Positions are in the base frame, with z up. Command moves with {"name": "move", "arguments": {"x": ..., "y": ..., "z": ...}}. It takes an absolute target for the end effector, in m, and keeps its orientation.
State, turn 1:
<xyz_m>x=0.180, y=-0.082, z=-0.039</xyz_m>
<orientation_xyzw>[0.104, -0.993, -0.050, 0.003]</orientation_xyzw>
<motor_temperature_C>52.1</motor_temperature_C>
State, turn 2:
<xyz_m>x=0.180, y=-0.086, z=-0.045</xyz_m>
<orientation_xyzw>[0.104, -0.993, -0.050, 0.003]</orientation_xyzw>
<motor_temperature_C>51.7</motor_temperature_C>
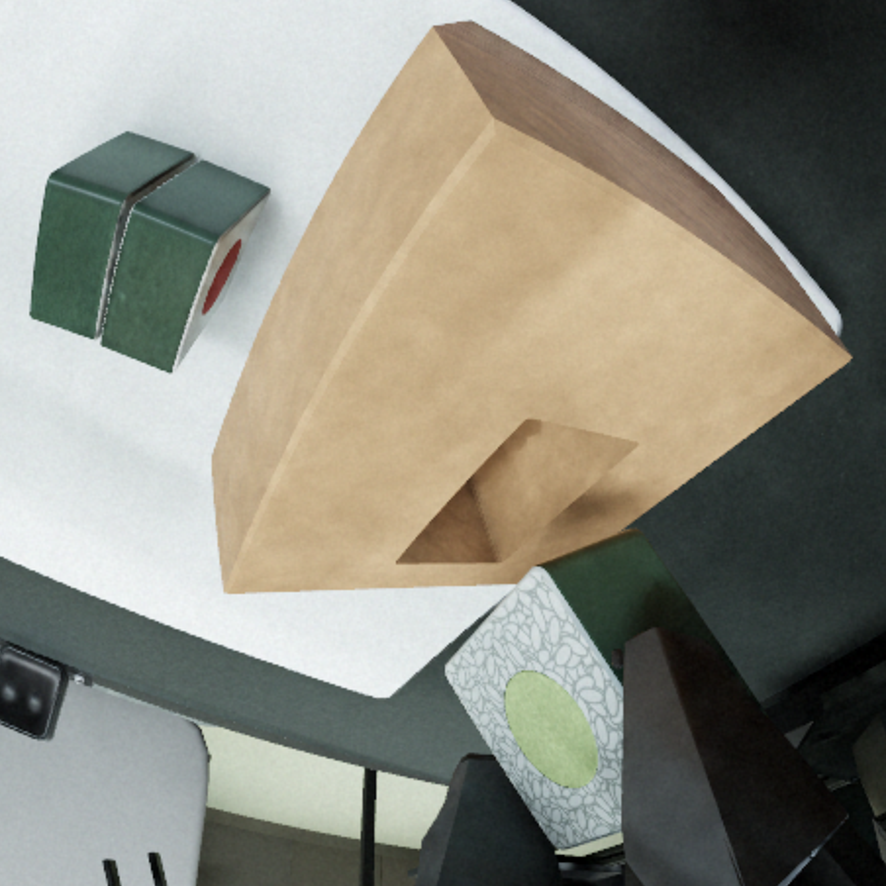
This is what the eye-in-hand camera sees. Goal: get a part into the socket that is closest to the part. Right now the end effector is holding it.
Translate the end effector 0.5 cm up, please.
{"name": "move", "arguments": {"x": 0.180, "y": -0.086, "z": -0.040}}
